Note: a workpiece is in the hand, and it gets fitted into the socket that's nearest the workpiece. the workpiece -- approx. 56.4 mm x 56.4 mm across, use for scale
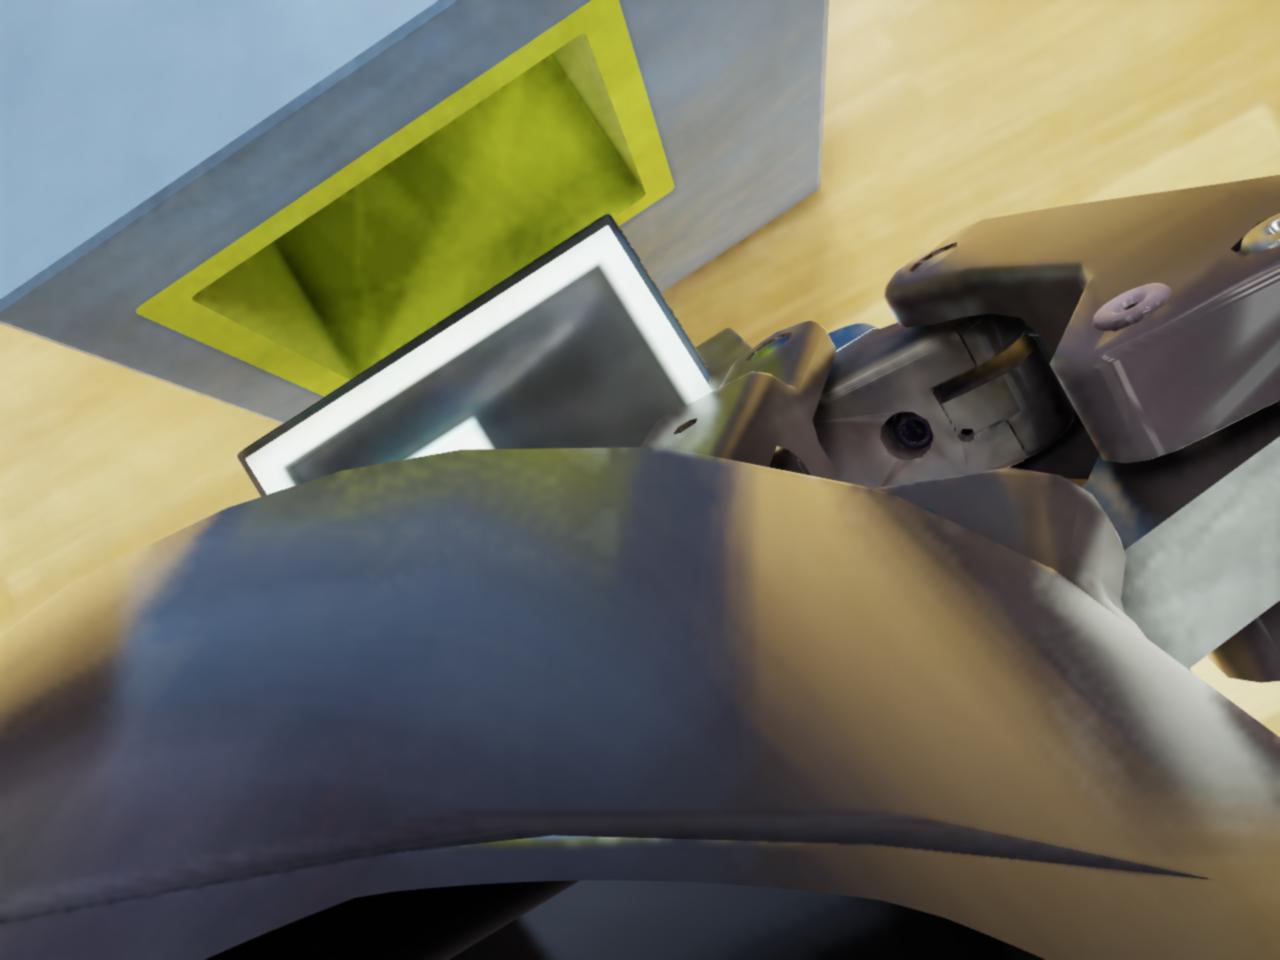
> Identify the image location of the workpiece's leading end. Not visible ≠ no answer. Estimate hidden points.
(467, 352)
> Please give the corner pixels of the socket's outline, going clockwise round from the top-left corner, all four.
(188, 298), (585, 31), (646, 195), (360, 385)
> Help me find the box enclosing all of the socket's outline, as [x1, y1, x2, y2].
[188, 31, 646, 385]
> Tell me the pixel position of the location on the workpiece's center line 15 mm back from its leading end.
(521, 438)
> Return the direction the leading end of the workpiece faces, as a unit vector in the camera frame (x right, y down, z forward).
[-0.53, -0.85, 0.02]
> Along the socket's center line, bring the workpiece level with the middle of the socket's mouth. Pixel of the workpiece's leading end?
(417, 272)
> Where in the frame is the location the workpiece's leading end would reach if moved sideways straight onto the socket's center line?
(504, 320)
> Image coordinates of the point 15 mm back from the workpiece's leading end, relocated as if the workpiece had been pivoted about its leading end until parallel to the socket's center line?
(519, 436)
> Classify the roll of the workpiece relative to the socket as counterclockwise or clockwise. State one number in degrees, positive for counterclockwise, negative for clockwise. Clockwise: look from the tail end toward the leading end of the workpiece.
1
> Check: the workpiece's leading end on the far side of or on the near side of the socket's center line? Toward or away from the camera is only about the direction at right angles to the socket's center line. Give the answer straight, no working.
far side
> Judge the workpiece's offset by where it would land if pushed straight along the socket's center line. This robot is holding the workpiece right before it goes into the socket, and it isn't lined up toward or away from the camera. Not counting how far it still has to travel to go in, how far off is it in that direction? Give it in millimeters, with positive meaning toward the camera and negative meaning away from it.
-3.9 mm
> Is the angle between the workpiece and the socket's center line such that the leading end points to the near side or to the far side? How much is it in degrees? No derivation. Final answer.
near side, 8°
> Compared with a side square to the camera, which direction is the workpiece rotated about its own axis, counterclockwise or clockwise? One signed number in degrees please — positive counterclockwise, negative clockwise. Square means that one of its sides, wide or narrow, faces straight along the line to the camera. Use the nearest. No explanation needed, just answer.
8
